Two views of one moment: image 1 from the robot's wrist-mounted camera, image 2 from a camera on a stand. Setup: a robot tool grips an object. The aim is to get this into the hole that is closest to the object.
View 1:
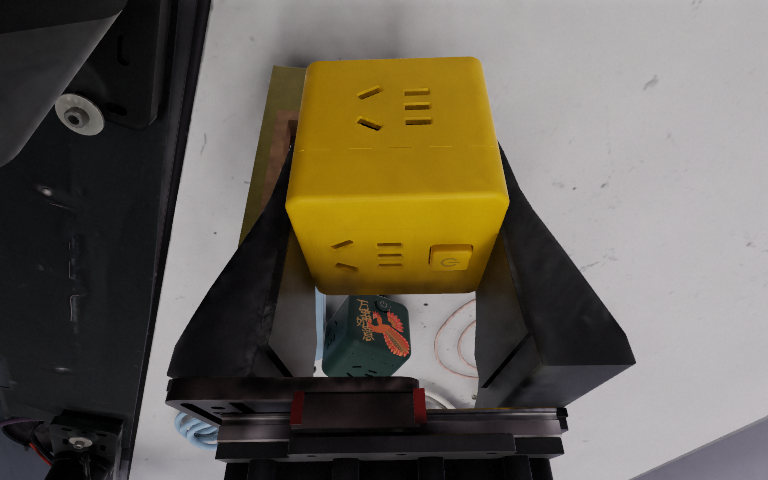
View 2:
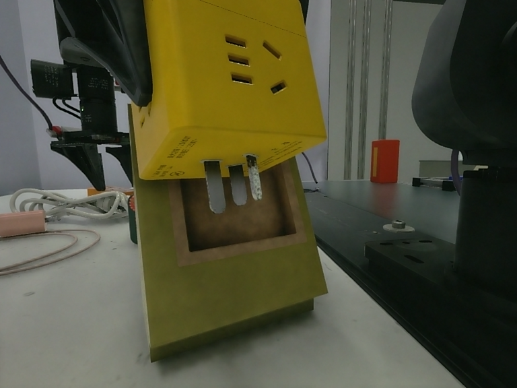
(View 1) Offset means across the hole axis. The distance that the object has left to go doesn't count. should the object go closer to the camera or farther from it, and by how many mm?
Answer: farther from the camera, 31.5 mm

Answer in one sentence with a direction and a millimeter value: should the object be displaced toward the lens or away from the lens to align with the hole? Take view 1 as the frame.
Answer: It should be displaced 31.5 mm away from the lens.

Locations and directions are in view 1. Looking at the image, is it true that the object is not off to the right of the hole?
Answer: No

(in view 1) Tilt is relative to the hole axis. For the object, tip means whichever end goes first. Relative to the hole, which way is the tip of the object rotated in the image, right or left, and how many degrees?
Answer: Right, 8.0 degrees

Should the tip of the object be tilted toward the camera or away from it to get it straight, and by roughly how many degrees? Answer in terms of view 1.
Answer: Away from the camera, 5.5°
